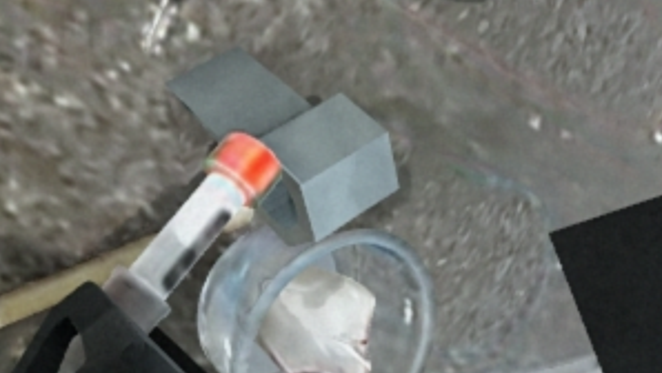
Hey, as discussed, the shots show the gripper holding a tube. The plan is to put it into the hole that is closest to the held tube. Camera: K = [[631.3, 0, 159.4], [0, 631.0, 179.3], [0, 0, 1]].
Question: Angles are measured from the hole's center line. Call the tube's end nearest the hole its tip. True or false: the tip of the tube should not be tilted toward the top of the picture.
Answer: True

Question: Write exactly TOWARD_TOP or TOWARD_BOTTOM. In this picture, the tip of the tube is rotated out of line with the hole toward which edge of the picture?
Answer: TOWARD_TOP

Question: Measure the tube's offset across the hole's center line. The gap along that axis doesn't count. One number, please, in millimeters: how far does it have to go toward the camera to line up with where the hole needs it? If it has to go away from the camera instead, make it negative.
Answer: -15.5 mm

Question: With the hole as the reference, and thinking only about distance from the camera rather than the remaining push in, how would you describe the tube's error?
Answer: Closer to the camera than the target

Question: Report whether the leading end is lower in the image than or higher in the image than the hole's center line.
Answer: higher

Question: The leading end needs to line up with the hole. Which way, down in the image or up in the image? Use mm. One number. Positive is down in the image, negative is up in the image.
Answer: 13.8

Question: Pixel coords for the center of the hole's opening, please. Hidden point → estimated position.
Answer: (273, 196)

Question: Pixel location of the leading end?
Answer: (256, 153)

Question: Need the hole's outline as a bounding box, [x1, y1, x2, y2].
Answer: [250, 164, 297, 228]

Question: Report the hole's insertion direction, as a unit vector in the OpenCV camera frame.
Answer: [0.84, -0.47, 0.28]

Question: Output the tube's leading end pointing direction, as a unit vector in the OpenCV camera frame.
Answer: [0.64, -0.73, 0.23]

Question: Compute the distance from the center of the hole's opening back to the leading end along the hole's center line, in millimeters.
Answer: 4.1 mm

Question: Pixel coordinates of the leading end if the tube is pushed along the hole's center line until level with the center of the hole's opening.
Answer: (268, 146)

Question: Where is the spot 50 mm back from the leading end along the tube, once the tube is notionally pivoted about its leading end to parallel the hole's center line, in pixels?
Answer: (108, 239)
